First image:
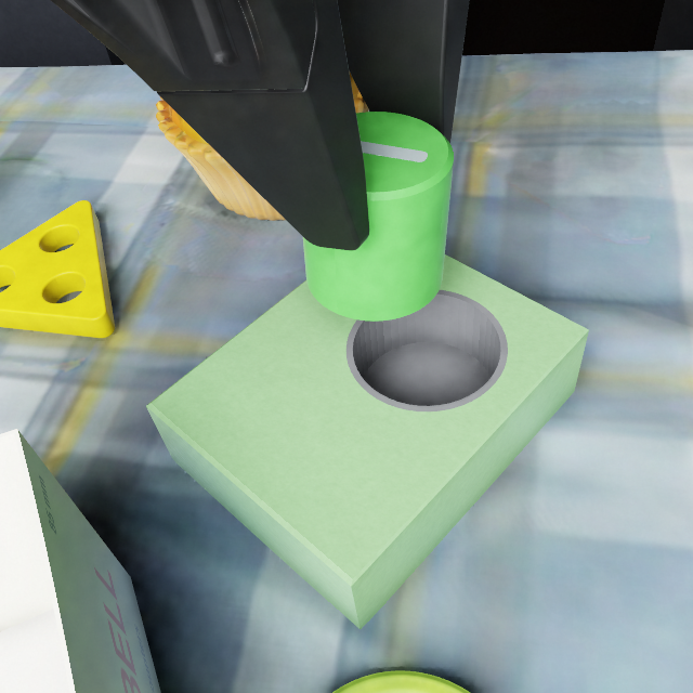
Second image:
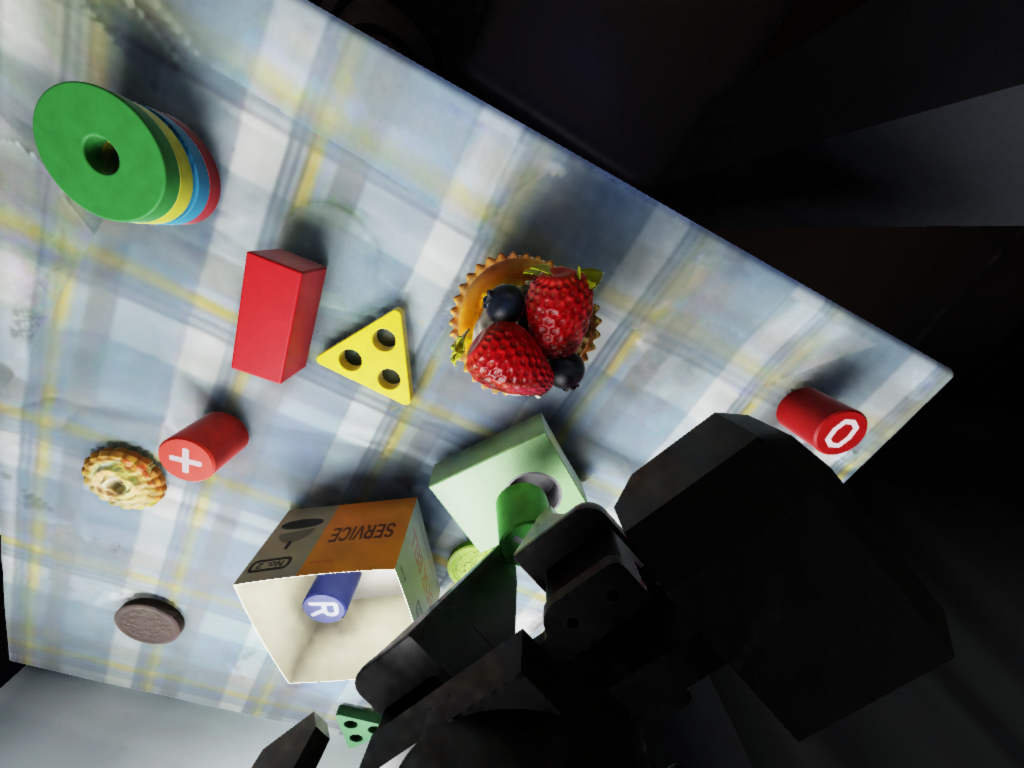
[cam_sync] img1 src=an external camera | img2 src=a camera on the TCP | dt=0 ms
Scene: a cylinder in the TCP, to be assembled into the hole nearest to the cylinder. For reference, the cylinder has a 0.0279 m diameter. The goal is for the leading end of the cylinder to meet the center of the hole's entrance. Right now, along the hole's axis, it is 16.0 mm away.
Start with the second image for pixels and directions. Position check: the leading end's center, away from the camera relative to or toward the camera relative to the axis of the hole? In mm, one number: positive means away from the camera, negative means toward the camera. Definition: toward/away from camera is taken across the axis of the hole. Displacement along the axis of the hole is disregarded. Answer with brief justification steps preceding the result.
The second image: leading end at (521, 503), hole at (532, 496)
The first image: leading end at (374, 276), hole at (425, 346)
Let g be the gap along the axis, d the offset away from the second image's camera, and s the offset to the right in the second image
s ≈ -6.8 mm
In the second image it looks 2.8 mm out along the axis: 0.64 g + 0.77 d + 0.02 s = 2.8
In the first image it looks 14.5 mm out along the axis: 0.65 g - 0.68 d + 0.35 s = 14.5
Solving: g = 16.0 mm, d = -9.5 mm
So: -9.5
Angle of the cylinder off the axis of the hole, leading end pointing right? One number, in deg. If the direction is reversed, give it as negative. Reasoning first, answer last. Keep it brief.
Leading end at (521, 503)
20 mm back along its center line: (526, 530)
If it were straight, that would be at (523, 530)
The difference has a component of 3.1 px right
At about 2.04 px/mm, that's 3.1 / 2.04 = 1.5 mm
Its tail end leans asin(1.5 / 20) = 4° that way, so its leading end points left
So: -4
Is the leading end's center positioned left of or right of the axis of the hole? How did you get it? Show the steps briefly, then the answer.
Leading end at (521, 503), hole at (532, 496)
Gap along the axis ≈ 16.0 mm
Pushed straight in, it lands at (519, 484)
Its miss has a component of 11.6 px left
Scale that way ≈ 1.71 px/mm
Offset = 11.6 / 1.71 = 6.8 mm
So: left
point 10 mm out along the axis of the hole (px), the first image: (425, 314)
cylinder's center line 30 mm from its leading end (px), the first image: (374, 149)
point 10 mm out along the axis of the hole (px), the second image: (534, 508)
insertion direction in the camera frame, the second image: [-0.03, -0.39, 0.92]
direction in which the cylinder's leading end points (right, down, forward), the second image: [-0.10, -0.37, 0.93]
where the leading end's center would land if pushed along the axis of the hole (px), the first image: (378, 328)
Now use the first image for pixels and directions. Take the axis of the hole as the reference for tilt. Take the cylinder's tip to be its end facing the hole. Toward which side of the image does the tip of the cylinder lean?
Left
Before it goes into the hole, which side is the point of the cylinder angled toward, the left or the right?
It's angled toward the left.
